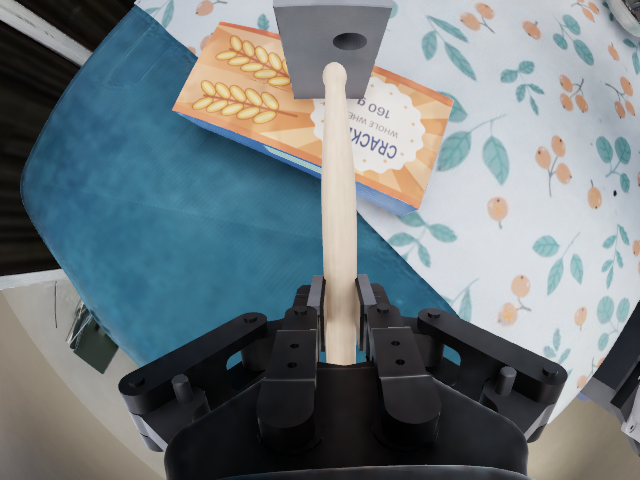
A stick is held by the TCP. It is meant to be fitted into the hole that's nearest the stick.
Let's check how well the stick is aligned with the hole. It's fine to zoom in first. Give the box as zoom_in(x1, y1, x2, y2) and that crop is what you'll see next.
zoom_in(270, 0, 410, 140)
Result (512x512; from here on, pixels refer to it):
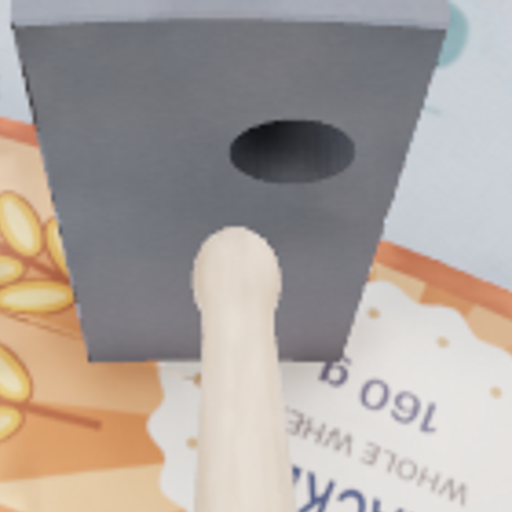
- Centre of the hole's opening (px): (292, 153)
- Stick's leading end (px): (234, 229)
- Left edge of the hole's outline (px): (229, 154)
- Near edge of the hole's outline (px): (292, 119)
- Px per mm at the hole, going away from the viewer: 3.9
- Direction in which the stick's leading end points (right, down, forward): [-0.03, -0.98, -0.20]
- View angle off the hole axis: 57 degrees
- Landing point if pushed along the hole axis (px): (232, 153)
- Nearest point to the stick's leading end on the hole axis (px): (296, 229)
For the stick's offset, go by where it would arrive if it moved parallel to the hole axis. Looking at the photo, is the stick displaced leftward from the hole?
Yes
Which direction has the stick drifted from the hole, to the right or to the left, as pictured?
It has drifted to the left.
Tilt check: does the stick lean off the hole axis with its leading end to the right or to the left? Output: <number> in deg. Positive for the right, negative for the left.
-1
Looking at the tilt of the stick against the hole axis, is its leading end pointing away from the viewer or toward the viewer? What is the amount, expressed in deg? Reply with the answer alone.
9 degrees toward
